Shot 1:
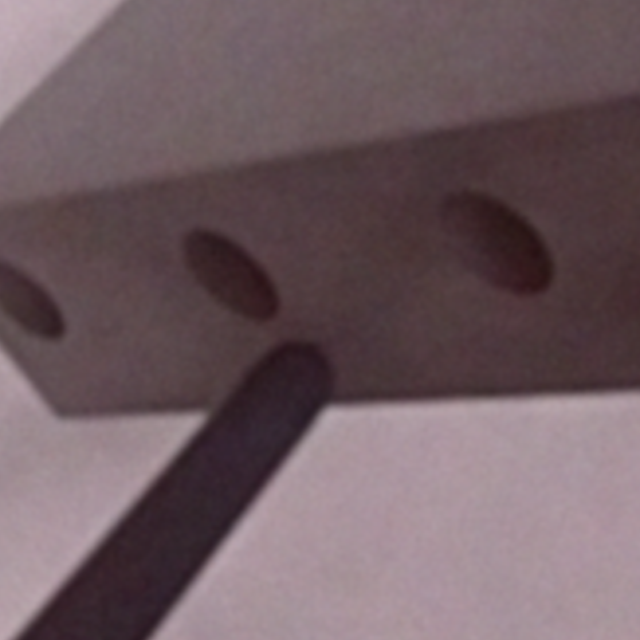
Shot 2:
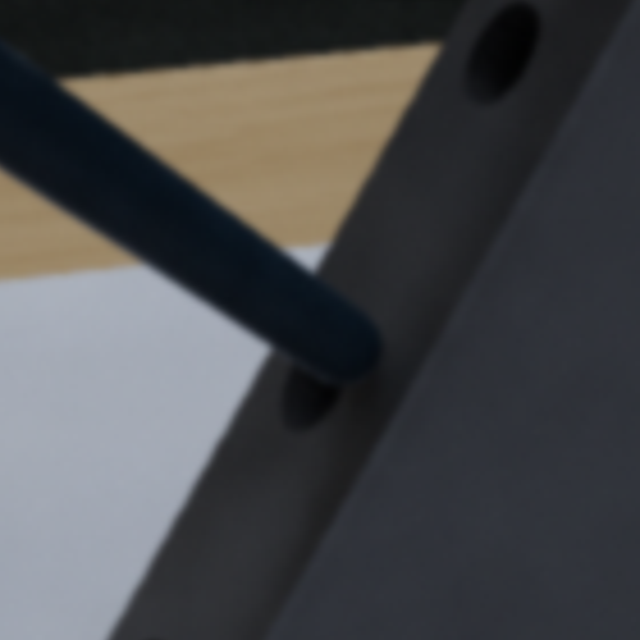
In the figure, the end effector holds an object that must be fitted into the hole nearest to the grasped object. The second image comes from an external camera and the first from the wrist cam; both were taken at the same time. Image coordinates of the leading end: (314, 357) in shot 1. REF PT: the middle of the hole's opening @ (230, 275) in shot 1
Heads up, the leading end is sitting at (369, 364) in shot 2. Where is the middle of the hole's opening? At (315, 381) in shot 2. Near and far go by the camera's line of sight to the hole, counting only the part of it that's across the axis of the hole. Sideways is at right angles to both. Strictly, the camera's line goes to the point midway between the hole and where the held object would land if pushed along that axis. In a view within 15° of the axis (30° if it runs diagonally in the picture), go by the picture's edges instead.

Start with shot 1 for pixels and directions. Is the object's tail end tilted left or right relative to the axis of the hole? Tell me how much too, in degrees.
right, 1°

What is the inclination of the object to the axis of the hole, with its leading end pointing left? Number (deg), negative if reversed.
1

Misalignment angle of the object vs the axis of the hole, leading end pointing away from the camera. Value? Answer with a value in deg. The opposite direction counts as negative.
7

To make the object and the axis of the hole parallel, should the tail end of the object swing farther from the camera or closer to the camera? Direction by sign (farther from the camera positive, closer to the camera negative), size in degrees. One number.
7
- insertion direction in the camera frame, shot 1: [0.59, -0.68, 0.43]
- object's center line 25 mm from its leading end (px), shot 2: (32, 129)
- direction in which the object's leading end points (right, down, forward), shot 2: [0.74, 0.41, 0.53]
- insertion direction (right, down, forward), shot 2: [0.79, 0.30, 0.53]
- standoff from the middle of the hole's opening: 1 mm
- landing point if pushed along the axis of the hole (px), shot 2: (377, 368)
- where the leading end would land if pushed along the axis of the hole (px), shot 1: (320, 349)

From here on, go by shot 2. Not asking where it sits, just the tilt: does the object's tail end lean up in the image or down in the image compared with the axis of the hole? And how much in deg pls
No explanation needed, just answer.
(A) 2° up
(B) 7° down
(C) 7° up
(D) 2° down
C

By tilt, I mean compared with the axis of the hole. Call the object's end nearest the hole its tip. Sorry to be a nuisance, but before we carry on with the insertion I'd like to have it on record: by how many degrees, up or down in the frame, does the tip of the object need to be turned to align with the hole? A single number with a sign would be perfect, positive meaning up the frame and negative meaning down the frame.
+7°
